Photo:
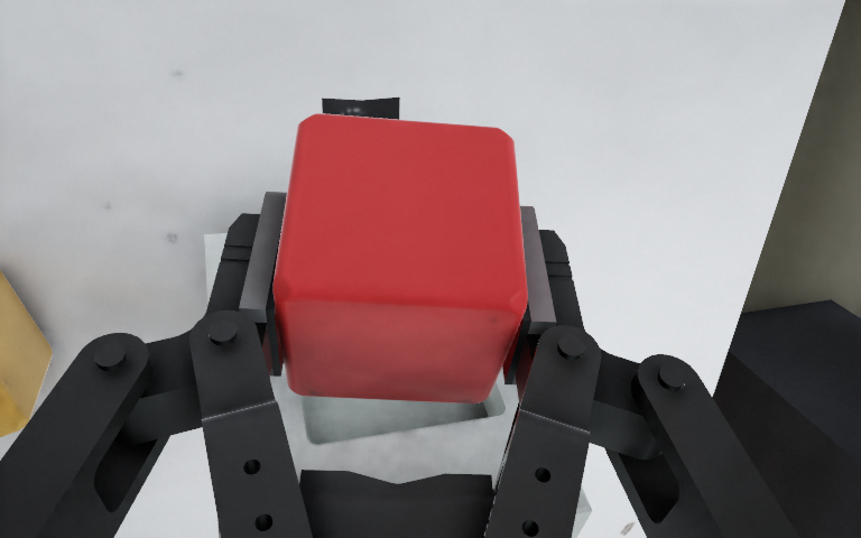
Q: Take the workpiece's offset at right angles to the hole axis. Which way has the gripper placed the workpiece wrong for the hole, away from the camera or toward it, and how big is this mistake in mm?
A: Toward the camera, 4 mm.

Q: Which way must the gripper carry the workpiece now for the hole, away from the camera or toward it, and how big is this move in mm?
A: Away from the camera, 4 mm.

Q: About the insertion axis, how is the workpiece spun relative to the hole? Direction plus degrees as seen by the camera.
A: CW 13.5°

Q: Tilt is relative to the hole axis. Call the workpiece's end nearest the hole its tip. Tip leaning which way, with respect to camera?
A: Away from the camera.

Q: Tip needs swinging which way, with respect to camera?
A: Toward the camera.

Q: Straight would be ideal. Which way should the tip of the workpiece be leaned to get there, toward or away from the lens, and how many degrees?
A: Toward the lens, 11.1°
